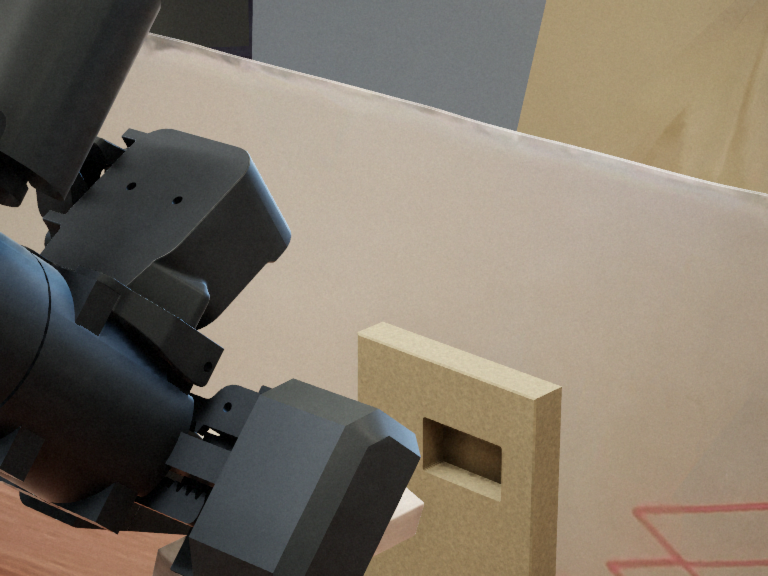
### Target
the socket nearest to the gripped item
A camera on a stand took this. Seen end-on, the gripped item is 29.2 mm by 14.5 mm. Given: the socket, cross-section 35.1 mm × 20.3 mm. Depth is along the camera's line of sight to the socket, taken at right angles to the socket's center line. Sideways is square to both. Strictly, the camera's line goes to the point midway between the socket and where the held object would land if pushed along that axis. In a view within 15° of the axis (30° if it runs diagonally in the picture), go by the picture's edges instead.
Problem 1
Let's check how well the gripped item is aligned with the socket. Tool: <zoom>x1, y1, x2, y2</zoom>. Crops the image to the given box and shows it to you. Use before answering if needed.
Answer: <zoom>290, 346, 520, 576</zoom>
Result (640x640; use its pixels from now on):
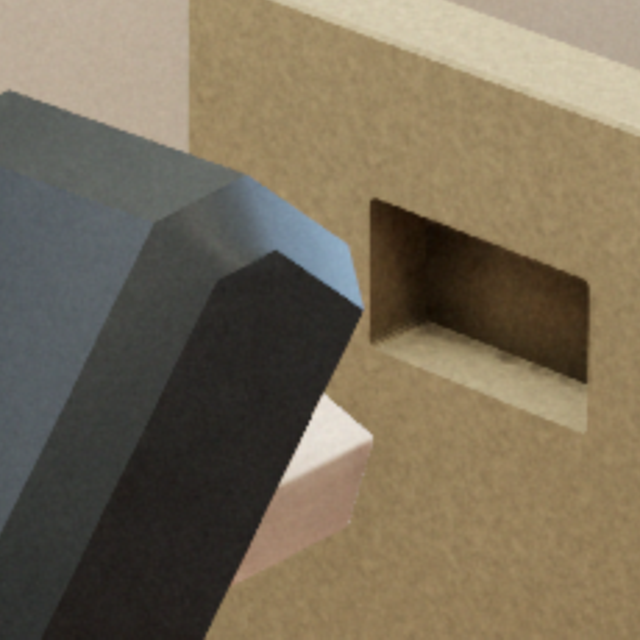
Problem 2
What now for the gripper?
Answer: Tilt the gripped item's tail end 2.2 degrees closer to the camera, pivoting on its leading end. Roll it 18.7 degrees counterclockwise, as seen from its tail end. Then push it straight in.
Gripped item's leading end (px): (278, 408)
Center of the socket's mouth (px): (477, 314)
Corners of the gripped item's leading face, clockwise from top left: (206, 290), (378, 436), (350, 527), (180, 381)
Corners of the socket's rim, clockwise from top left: (370, 195), (590, 281), (586, 435), (368, 346)
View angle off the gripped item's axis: 50.8 degrees
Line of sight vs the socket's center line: 46.9 degrees
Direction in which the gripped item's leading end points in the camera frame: [0.70, -0.29, 0.65]
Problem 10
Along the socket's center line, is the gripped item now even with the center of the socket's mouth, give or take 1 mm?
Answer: No
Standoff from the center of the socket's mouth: 35.1 mm
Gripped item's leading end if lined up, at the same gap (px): (279, 409)
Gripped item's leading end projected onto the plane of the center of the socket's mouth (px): (476, 313)
